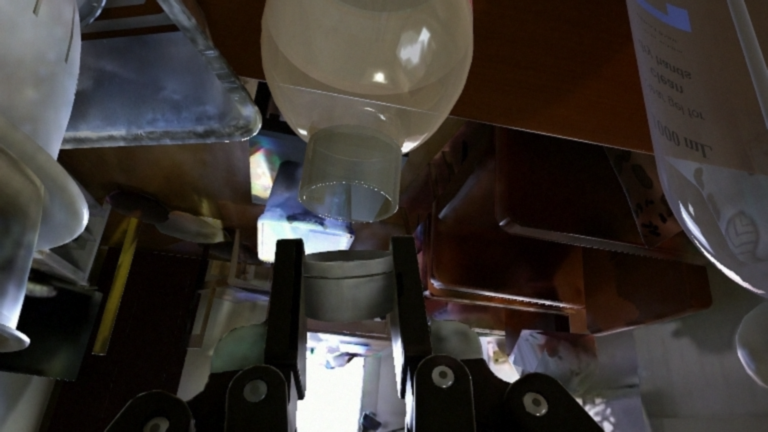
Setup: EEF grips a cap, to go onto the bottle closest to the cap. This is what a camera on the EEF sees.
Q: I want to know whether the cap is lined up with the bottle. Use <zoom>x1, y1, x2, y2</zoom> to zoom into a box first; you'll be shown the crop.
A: <zoom>240, 100, 460, 320</zoom>
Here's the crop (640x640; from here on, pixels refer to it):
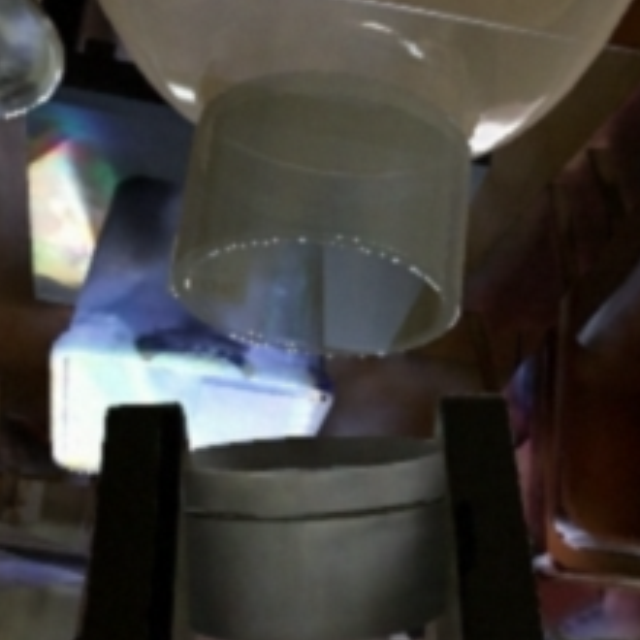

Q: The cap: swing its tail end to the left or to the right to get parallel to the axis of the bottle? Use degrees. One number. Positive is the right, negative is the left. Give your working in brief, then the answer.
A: Leading end at [310, 451]
10 mm back along its center line: [314, 556]
If it were straight, that would be at [298, 555]
The difference has a component of 16.8 px to the right
At about 10.8 px/mm, that's 16.8 / 10.8 = 1.6 mm
Its tail end leans asin(1.6 / 10) = 9° that way, so its leading end points to the left
=> -9

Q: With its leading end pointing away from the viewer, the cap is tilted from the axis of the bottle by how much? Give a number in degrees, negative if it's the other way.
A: -26

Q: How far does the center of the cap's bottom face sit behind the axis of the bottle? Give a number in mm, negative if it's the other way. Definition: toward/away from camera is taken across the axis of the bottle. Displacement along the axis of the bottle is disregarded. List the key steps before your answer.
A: Leading end at [310, 451], bottle at [315, 301]
Gap along the axis ≈ 10.4 mm
Pushed straight on, it lands at [322, 349]
Its miss has a component of 47.2 px away from the viewer
Scale that way ≈ 4.3 px/mm
Offset = 47.2 / 4.3 = 11.0 mm
=> 11.0

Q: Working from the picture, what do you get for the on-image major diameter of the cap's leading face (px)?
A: 284 px

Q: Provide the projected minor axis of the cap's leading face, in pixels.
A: 37 px

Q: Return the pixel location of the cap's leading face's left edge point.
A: [167, 457]

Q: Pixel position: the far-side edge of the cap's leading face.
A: [302, 434]

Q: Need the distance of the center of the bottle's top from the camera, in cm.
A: 12.6 cm

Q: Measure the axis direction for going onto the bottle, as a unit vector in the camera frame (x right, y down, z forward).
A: [0.08, -0.91, 0.40]

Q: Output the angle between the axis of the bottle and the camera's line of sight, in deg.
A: 65°

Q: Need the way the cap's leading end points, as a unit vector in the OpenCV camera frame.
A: [-0.04, -1.00, -0.05]
